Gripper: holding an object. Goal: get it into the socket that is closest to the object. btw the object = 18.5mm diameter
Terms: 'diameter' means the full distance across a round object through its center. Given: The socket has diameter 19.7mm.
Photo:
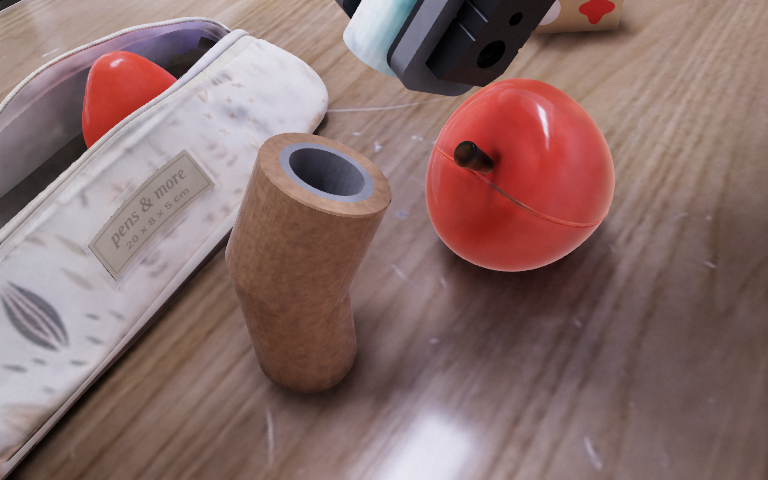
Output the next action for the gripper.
Tilt the object's back end 5° to the left and 4° away from the viewer, pivoting on its leading end. Shift the object 1.2 mm to the left and 0.9 mm away from the viewer. Then slide it straight in.
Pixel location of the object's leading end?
(381, 53)
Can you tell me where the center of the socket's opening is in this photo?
(327, 171)
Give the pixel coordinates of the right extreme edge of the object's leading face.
(418, 73)
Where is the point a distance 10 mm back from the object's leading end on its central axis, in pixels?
(402, 13)
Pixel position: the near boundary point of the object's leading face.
(374, 69)
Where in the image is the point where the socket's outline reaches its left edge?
(290, 155)
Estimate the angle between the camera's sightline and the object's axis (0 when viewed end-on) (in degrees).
68
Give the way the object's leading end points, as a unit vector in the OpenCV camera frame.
[-0.45, 0.68, 0.58]
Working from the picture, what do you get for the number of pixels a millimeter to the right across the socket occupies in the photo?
4.1
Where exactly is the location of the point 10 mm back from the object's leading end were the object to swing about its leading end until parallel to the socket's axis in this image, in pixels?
(399, 10)
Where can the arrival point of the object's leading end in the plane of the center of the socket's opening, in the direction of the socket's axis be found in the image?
(331, 174)
